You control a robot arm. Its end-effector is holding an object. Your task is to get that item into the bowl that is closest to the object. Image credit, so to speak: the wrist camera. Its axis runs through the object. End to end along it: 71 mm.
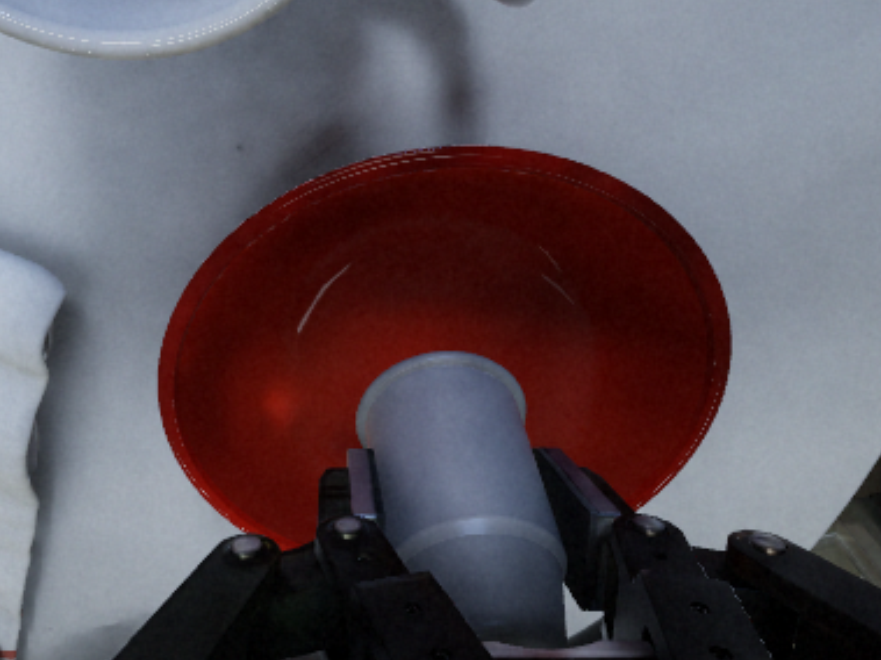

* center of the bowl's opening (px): (439, 420)
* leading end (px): (439, 414)
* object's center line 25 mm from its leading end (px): (454, 483)
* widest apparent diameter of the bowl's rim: 543 px
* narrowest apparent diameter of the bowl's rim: 401 px
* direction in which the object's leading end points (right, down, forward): [-0.01, -0.57, 0.82]
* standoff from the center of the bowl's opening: 4 mm
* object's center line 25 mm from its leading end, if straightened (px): (453, 483)
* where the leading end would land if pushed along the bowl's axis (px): (437, 403)

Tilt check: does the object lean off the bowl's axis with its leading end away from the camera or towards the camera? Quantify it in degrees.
0.3 deg away

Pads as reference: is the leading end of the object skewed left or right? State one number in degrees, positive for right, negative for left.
+0.2

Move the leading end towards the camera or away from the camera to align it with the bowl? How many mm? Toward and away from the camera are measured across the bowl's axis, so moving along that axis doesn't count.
7 mm away

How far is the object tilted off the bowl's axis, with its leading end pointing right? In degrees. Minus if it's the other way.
-0.6
